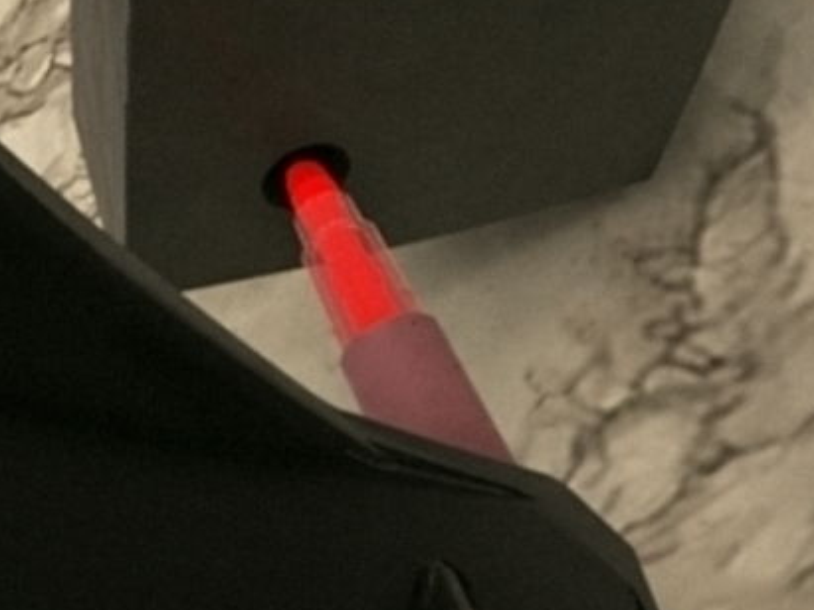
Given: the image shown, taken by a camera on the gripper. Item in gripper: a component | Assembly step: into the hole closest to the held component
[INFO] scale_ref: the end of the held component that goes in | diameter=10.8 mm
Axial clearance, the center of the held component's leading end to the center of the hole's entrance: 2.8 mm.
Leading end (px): x=300, y=164
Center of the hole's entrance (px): x=306, y=177
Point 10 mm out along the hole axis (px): x=336, y=238
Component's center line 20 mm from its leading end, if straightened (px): x=367, y=298
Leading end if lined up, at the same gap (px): x=314, y=193
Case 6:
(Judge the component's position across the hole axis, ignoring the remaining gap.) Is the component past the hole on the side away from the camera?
No
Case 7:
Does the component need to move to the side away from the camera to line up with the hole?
Yes
